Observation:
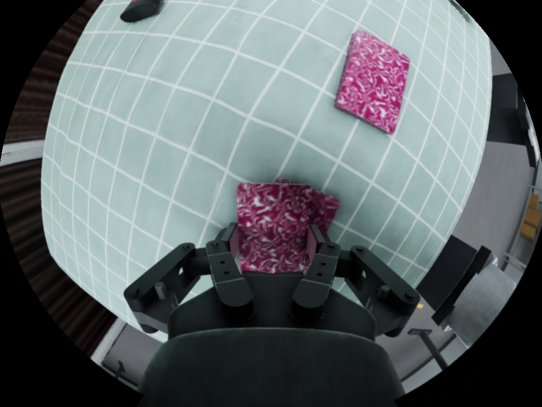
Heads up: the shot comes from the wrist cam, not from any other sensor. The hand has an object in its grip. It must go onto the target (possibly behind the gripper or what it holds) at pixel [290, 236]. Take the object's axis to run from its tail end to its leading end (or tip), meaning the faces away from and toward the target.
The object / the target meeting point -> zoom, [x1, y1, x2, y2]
[160, 120, 400, 360]
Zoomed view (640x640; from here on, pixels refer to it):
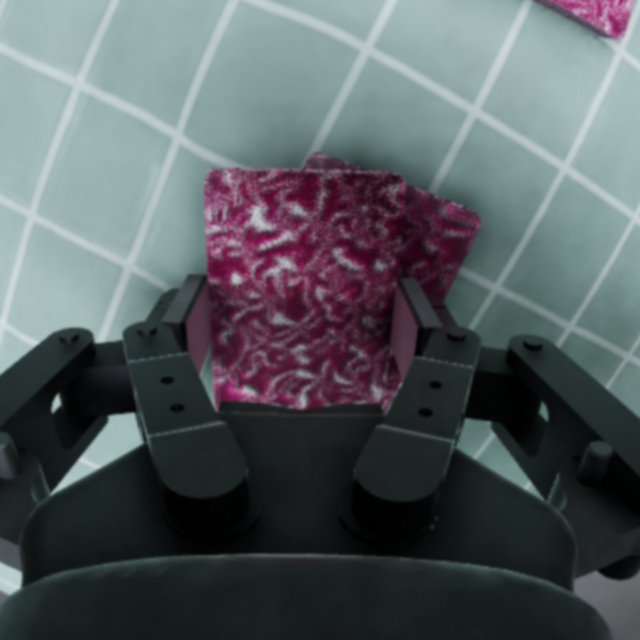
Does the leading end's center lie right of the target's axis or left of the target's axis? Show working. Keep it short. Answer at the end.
Leading end at (301, 308), target at (348, 310)
Gap along the axis ≈ 3.2 mm
Pushed straight on, it lands at (300, 304)
Its miss has a component of 46.5 px left
Scale that way ≈ 3.1 px/mm
Offset = 46.5 / 3.1 = 15.0 mm
Answer: left
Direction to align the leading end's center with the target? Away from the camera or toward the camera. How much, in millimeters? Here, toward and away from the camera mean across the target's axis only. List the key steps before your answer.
Leading end at (301, 308), target at (348, 310)
Gap along the axis ≈ 3.2 mm
Pushed straight on, it lands at (300, 304)
Its miss has a component of 13.9 px toward the camera
Scale that way ≈ 2.79 px/mm
Offset = 13.9 / 2.79 = 5.0 mm
Answer: away, 5.0 mm
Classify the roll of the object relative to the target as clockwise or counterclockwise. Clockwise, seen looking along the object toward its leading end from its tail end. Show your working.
Across its leading end, its midline runs from (209, 305) to (392, 308)
Matched to the target, that would run from (213, 278) to (385, 335)
So it's rolled about 19° counterclockwise
Answer: counterclockwise
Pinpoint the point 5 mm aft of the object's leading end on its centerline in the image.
(301, 315)
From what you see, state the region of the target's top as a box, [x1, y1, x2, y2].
[232, 155, 464, 429]
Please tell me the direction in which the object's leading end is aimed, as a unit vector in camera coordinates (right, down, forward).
[0.01, -0.27, 0.96]
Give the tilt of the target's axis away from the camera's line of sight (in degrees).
26°
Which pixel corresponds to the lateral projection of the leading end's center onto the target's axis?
(349, 314)
